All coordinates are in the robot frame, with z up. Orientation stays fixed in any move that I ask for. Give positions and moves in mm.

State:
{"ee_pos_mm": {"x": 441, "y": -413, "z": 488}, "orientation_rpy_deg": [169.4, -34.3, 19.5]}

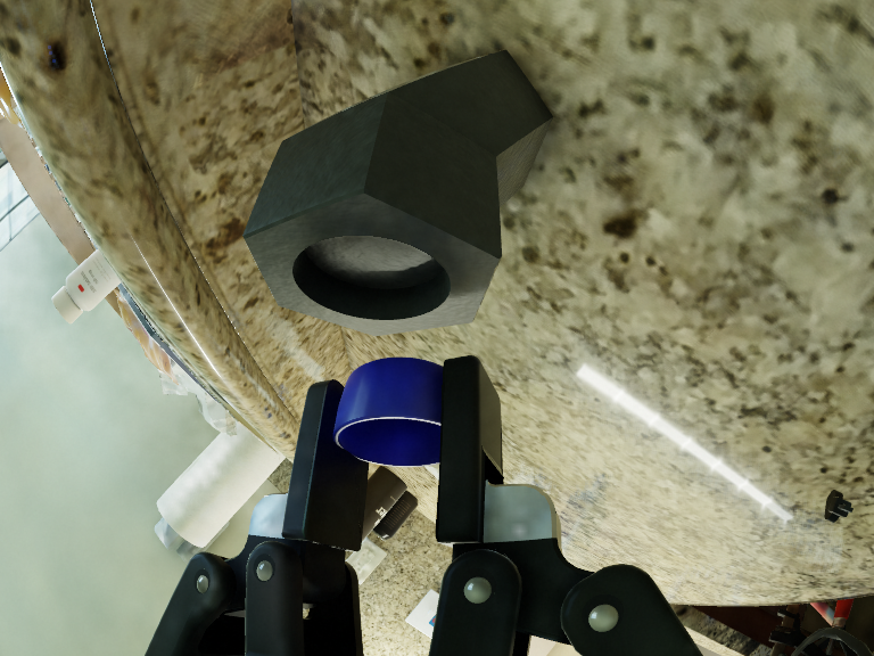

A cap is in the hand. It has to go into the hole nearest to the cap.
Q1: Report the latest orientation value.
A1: [169.4, -34.3, 19.5]
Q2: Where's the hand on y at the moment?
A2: -413
